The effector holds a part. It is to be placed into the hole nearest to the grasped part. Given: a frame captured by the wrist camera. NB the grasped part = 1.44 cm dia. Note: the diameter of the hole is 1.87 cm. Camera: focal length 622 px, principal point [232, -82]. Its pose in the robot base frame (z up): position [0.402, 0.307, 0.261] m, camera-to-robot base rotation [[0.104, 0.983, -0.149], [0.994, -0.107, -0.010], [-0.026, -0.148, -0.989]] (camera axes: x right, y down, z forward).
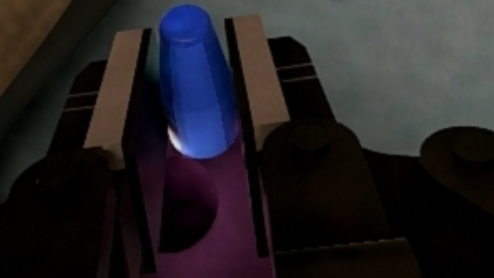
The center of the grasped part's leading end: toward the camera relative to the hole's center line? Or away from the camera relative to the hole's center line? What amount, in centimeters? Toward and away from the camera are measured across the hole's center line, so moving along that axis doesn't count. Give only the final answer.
Away, 1.0 cm
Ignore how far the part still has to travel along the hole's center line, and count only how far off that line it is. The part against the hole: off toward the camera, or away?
away
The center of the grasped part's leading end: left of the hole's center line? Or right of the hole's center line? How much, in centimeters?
Right, 1.0 cm
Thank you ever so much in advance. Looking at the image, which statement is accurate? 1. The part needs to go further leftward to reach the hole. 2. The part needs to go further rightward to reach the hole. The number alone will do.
1
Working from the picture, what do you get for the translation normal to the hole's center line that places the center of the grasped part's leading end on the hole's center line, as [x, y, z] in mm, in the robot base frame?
[9.3, -7.4, 7.8]
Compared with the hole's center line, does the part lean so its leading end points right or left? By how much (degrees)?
0°
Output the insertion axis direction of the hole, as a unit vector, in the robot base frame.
[0.63, -0.02, -0.77]
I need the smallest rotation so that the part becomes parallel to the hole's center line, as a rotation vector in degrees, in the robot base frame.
[0, 0, 0]
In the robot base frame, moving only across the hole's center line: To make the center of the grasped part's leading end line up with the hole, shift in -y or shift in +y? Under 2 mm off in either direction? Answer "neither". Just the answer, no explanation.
-y
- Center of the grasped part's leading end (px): [203, 126]
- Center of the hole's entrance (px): [171, 202]
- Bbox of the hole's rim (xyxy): [123, 156, 218, 253]
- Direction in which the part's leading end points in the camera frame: [0.07, 0.75, 0.66]
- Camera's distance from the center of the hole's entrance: 13.5 cm
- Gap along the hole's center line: 0.6 cm
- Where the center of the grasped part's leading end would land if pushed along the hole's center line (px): [206, 141]
